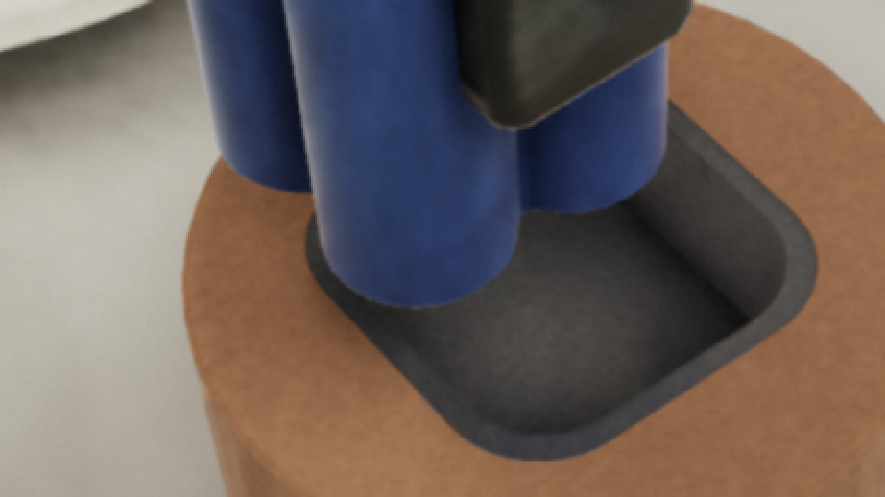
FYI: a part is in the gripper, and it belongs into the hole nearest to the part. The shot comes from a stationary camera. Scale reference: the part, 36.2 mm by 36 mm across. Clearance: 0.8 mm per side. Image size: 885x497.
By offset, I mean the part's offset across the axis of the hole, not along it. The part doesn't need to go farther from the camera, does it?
No, it doesn't.
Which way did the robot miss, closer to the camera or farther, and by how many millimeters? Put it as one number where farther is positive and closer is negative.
+2.9 mm
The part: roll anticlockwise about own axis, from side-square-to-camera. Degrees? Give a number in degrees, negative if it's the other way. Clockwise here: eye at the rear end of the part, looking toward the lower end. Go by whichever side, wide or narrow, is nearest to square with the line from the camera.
33
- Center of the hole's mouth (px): (560, 250)
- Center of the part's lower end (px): (439, 134)
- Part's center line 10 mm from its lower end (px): (433, 60)
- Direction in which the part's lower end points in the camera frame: [0.01, 0.59, 0.81]
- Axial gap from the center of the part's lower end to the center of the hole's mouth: 15.0 mm
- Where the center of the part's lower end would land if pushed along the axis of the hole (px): (449, 234)
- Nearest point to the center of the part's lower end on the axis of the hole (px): (557, 150)
